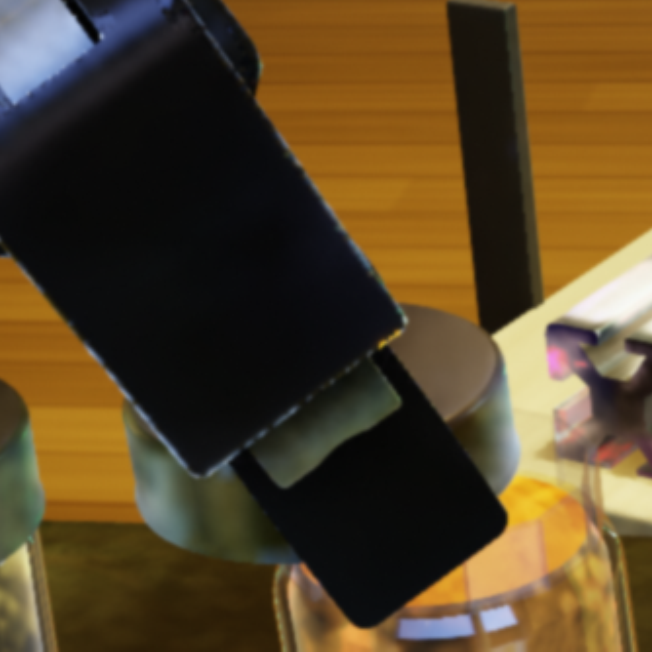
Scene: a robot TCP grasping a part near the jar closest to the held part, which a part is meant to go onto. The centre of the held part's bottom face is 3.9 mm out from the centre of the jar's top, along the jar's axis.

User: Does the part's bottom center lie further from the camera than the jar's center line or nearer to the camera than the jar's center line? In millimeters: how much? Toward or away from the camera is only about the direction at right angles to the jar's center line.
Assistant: 5.0 mm nearer
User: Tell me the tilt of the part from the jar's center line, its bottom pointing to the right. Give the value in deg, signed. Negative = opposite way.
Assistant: 1
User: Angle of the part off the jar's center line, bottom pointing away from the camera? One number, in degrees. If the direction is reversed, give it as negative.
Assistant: 1
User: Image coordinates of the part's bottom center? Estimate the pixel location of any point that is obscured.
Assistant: (328, 472)
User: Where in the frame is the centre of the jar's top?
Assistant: (434, 472)
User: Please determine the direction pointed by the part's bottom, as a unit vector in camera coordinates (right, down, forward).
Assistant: [0.09, 0.92, 0.38]
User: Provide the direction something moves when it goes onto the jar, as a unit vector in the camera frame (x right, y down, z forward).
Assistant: [0.08, 0.93, 0.36]
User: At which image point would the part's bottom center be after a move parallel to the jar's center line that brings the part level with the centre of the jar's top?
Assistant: (332, 502)
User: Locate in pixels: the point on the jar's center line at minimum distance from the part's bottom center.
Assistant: (431, 443)
